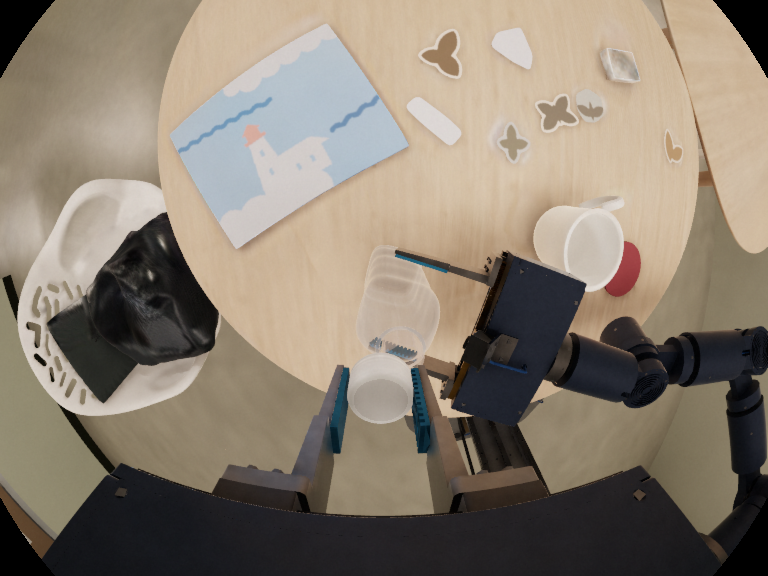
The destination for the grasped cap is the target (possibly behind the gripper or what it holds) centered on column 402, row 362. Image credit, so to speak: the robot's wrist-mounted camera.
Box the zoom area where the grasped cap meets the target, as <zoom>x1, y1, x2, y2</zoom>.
<zoom>330, 300, 460, 430</zoom>
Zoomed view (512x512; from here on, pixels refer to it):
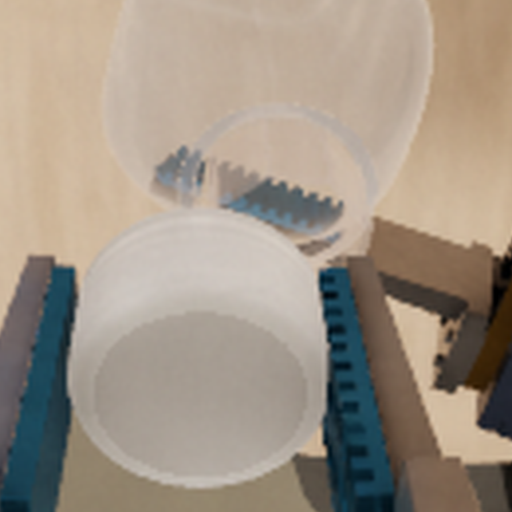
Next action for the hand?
Tilt the grasped cap's back end 2° farther from the camera, pivoting on its leading end. Move the grasped cap 13 mm right and 5 mm farther from the camera. Then slide it straight on.
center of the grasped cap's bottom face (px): [200, 302]
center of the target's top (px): [285, 245]
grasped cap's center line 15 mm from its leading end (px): [200, 366]
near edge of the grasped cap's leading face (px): [193, 201]
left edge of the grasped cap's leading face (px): [85, 306]
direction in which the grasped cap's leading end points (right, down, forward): [-0.01, -0.29, 0.96]
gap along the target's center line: 21 mm
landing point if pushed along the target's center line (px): [201, 221]
